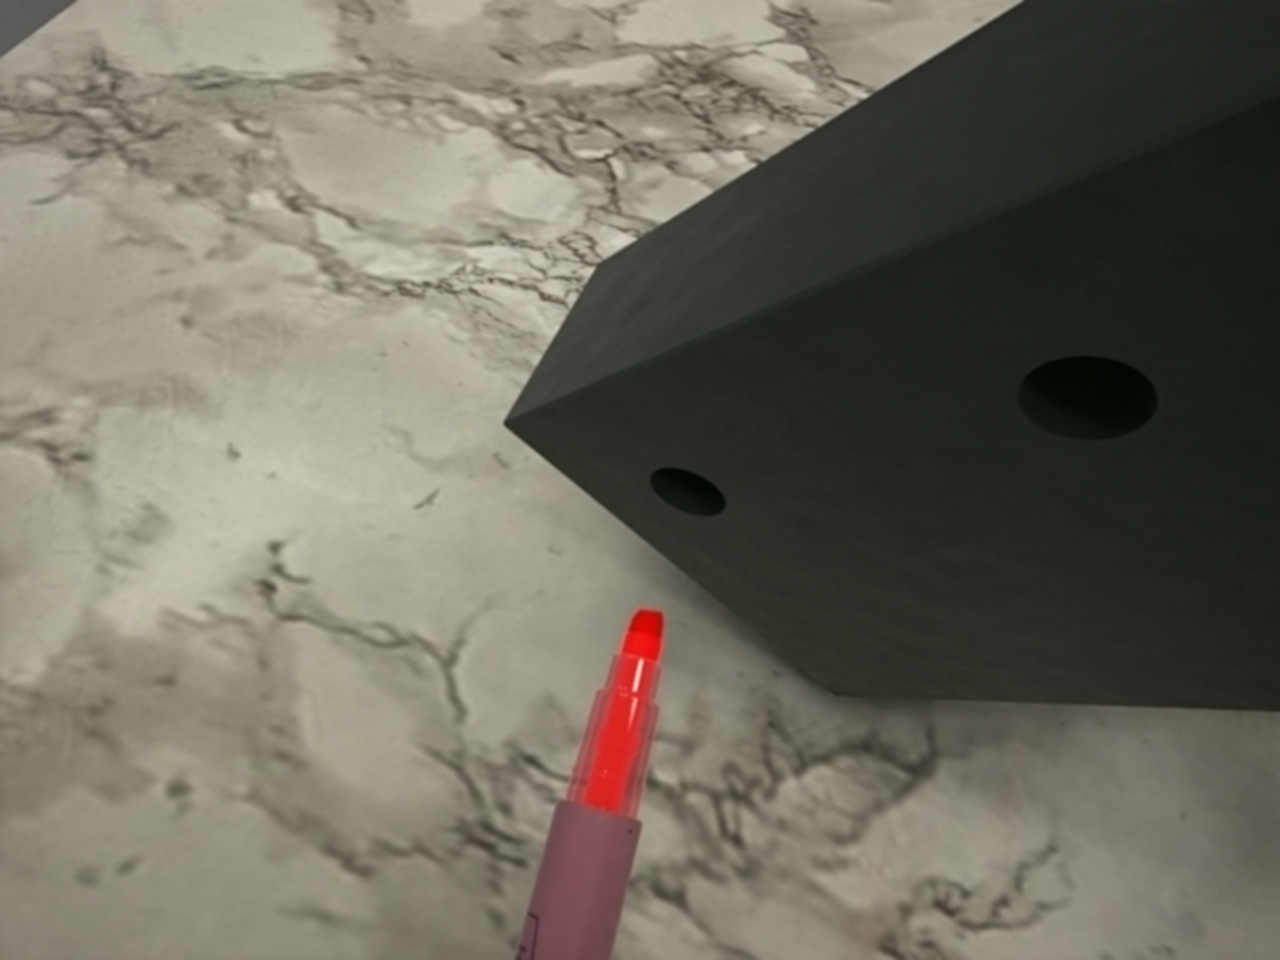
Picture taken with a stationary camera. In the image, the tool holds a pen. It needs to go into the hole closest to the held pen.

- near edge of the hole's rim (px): (695, 473)
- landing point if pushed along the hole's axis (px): (699, 496)
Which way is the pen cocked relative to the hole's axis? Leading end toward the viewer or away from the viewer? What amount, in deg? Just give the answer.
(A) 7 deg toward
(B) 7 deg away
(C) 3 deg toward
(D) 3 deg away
A
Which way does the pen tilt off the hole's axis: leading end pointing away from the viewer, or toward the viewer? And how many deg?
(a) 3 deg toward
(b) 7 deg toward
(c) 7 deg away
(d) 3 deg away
b
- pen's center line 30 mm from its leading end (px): (591, 844)
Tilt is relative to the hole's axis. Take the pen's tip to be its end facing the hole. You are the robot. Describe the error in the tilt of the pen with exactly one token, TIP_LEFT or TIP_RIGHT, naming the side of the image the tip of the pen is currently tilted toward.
TIP_LEFT
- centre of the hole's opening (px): (687, 492)
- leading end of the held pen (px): (652, 605)
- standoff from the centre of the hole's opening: 18.1 mm
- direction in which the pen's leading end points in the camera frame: [0.25, -0.90, 0.37]
